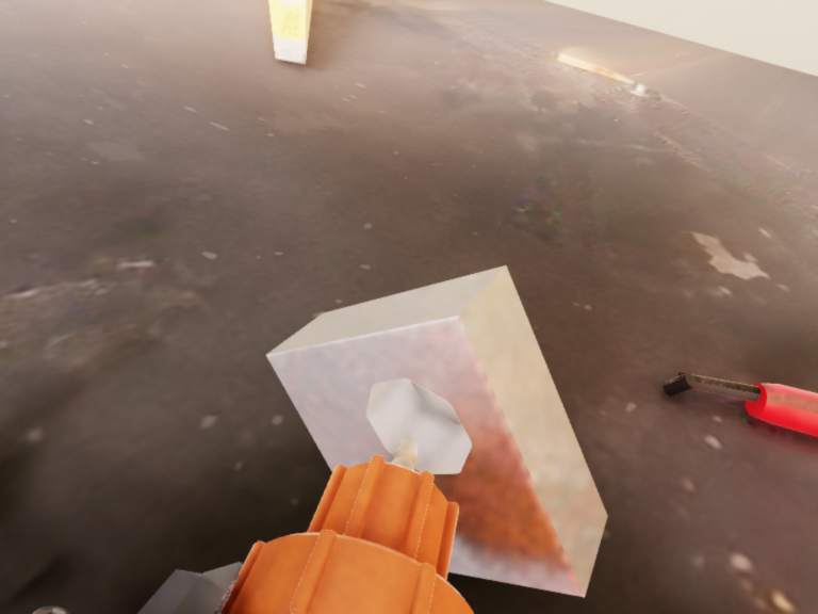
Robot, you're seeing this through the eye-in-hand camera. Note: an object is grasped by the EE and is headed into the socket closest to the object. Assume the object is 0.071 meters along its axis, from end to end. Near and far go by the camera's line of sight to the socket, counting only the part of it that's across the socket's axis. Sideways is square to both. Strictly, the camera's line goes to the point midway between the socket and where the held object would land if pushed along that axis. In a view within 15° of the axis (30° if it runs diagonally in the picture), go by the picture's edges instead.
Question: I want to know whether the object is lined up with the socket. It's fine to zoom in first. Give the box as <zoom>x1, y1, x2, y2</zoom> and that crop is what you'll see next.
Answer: <zoom>180, 254, 540, 614</zoom>
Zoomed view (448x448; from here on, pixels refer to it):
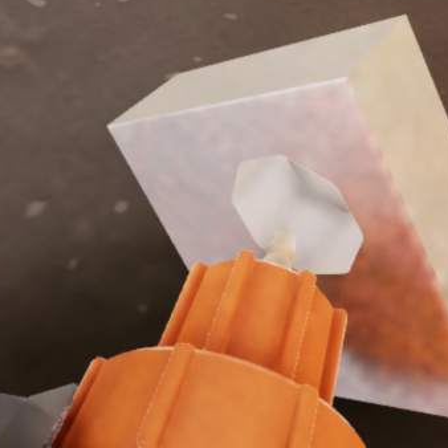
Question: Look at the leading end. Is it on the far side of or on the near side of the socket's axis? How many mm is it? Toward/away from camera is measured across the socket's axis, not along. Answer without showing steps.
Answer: near side, 0.8 mm
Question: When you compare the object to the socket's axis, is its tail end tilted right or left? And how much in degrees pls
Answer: right, 17°
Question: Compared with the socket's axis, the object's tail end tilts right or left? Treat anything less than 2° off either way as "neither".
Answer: right
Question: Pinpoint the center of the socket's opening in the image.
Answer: x=293, y=217
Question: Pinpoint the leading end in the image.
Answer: x=285, y=236
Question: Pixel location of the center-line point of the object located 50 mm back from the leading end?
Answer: x=230, y=421
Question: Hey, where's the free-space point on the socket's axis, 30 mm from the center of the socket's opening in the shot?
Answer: x=233, y=293
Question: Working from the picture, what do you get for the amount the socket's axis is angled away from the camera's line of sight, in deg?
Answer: 52°
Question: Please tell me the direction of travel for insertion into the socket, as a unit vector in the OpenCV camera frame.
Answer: [0.50, -0.45, 0.74]
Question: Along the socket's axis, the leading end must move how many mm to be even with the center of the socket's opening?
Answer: 7.5 mm
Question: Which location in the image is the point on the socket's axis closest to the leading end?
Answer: x=280, y=234
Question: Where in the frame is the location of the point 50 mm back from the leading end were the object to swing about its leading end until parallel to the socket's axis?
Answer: x=168, y=387
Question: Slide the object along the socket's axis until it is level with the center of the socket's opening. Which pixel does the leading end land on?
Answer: x=298, y=219
